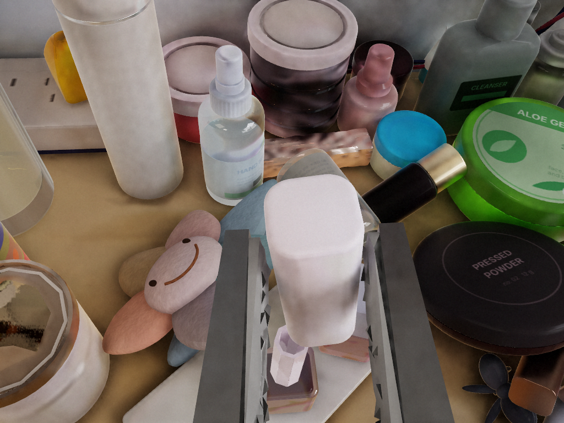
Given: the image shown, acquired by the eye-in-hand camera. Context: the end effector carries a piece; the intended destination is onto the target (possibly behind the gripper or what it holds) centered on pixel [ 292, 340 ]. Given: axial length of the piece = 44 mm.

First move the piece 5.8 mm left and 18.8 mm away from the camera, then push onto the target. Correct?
No. Tilt the piece's back end 8 deg right and 3 deg away from the camera, pivoting on its leading end. Then make that move, and slide it straight on.

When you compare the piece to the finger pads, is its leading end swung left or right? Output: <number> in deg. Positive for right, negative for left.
0
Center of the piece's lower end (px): [319, 313]
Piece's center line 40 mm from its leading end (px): [313, 222]
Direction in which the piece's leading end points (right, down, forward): [0.09, 0.56, 0.82]
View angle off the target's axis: 20 deg
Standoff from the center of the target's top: 73.1 mm
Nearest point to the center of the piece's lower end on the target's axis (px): [312, 243]
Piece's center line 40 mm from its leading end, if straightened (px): [346, 220]
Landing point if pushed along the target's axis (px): [295, 392]
